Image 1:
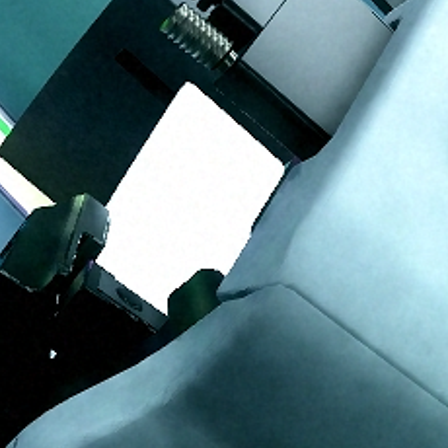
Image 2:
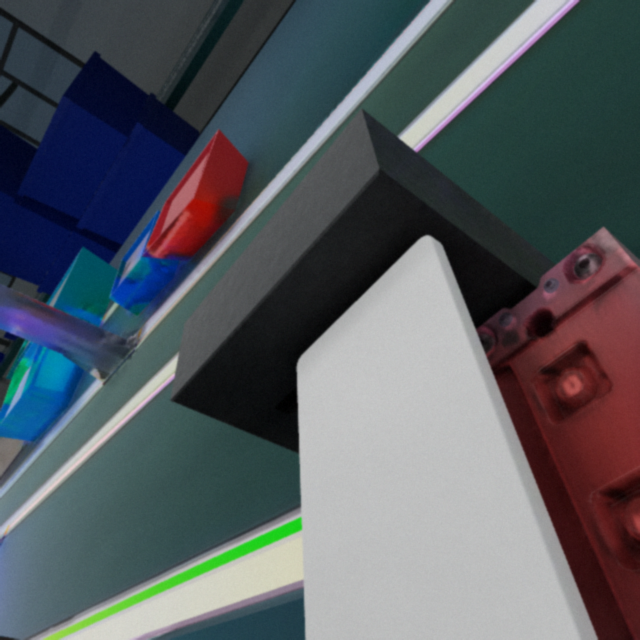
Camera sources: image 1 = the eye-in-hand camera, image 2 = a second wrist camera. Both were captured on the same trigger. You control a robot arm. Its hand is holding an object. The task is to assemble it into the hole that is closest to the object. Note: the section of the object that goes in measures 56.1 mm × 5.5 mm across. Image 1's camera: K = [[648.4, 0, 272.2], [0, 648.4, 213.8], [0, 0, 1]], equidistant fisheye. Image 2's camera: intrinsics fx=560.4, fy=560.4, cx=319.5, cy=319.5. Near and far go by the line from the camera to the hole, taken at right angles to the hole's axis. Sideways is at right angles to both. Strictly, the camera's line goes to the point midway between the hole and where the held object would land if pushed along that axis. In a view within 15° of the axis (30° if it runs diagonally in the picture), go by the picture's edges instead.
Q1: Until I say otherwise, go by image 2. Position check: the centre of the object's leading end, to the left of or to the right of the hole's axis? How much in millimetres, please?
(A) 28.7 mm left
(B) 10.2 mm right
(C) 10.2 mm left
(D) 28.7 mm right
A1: B
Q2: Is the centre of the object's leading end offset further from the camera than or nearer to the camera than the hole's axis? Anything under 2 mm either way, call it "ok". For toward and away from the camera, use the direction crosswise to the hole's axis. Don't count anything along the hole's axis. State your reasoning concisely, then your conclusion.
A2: Image 2: leading end at (362, 304), hole at (336, 364)
Image 1: leading end at (233, 127), hole at (167, 97)
Let g be the gap along the axis, d the offset away from image 2's camera, and s the offset to the right in image 2
s ≈ 10.2 mm
In image 2 it looks -15.6 mm out along the axis: 0.72 g + 0.69 d - 0.03 s = -15.6
In image 1 it looks 30.3 mm across the axis (right is positive): -0.79 d + 0.61 s = 30.3
Solving: g = 8.0 mm, d = -30.5 mm
So: Nearer
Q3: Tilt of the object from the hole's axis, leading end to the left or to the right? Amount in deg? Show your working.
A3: Leading end at (362, 304)
50 mm back along its center line: (389, 456)
If it were straight, that would be at (389, 457)
The difference has a component of 0.3 px to the left
At about 4.79 px/mm, that's 0.3 / 4.79 = 0.1 mm
Its rear end leans asin(0.1 / 50) = 0° that way
So: 0°
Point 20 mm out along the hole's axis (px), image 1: (154, 116)
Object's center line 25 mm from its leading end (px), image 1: (222, 154)
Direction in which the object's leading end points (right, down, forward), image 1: [0.13, -0.55, 0.83]
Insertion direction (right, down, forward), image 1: [0.13, -0.55, 0.83]
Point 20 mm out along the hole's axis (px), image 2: (341, 412)
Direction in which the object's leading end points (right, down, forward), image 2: [-0.05, -0.66, 0.75]
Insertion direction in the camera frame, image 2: [-0.06, -0.66, 0.75]
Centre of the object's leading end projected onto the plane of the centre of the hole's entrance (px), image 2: (359, 286)
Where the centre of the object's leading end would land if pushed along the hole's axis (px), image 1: (237, 119)
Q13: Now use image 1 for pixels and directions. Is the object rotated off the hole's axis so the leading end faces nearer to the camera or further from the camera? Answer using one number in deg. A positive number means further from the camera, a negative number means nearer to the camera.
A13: 0
